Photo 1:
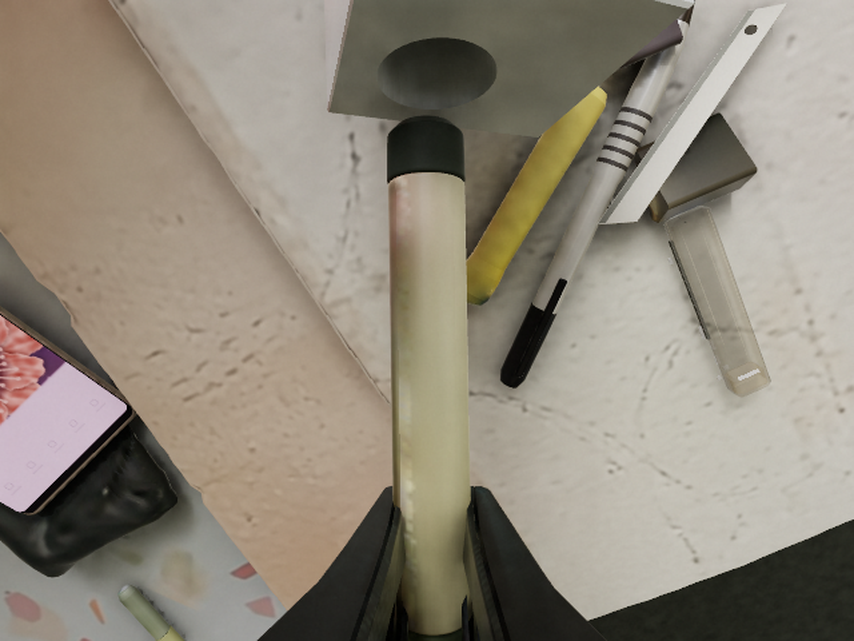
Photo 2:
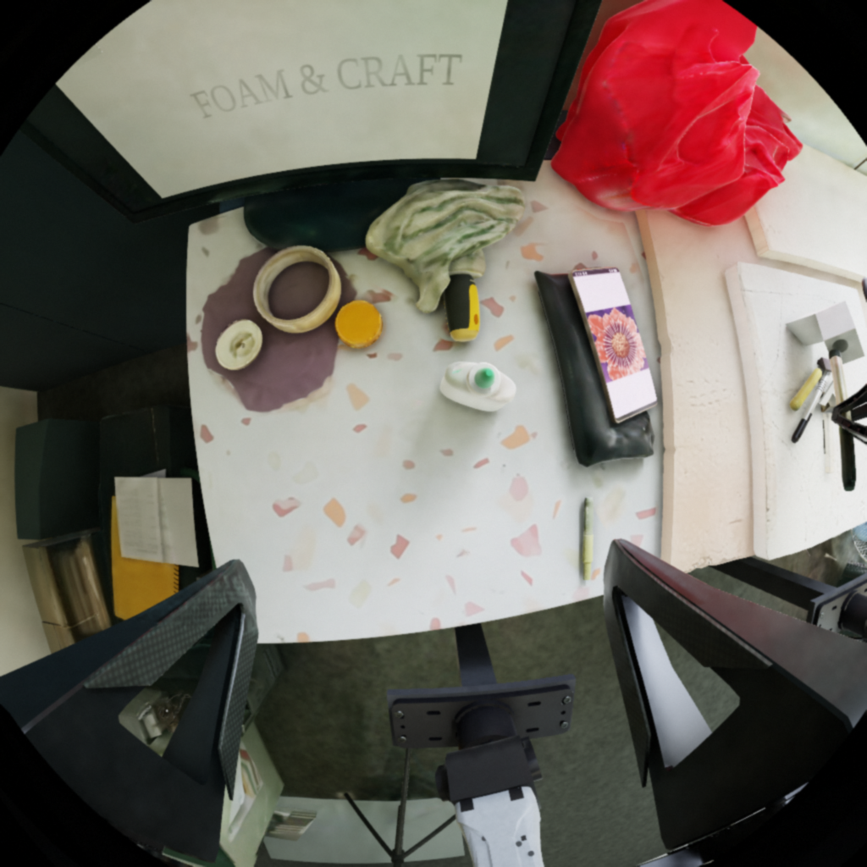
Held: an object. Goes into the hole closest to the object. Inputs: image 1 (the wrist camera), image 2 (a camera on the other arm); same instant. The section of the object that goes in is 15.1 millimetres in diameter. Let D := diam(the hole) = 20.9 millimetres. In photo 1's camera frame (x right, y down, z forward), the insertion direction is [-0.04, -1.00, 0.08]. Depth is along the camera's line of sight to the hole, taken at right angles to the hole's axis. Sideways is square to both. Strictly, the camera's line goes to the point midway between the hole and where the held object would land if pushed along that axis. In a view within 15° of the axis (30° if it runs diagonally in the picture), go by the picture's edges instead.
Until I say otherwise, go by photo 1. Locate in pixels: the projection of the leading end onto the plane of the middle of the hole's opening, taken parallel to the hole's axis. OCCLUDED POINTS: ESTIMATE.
[424, 107]
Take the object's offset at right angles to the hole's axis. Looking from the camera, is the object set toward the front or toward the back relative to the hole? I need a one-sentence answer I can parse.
It is set toward the back.
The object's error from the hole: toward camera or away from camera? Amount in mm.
Away from camera, 9.3 mm.
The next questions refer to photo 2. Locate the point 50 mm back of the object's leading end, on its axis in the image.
[840, 390]
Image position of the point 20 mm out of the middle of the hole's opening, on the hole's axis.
[844, 360]
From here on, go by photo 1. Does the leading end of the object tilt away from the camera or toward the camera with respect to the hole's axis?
Toward
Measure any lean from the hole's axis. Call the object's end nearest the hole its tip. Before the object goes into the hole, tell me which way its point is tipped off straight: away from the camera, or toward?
Toward
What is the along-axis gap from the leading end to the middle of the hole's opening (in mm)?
4.2 mm
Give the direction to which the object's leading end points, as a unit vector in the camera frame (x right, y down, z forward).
[-0.02, -1.00, 0.02]
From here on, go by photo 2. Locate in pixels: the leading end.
[834, 352]
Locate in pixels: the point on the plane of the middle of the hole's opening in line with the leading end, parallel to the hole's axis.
[833, 349]
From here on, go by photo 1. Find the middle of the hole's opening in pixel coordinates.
[436, 78]
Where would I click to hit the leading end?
[425, 127]
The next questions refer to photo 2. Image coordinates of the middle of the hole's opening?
[840, 346]
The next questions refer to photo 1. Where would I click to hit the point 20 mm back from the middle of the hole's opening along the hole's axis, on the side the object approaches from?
[441, 189]
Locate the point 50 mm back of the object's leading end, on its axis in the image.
[429, 386]
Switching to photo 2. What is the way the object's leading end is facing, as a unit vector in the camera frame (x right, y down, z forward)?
[0.38, -0.86, 0.35]
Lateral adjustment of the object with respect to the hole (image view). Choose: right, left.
Right
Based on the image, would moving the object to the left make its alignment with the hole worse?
Yes
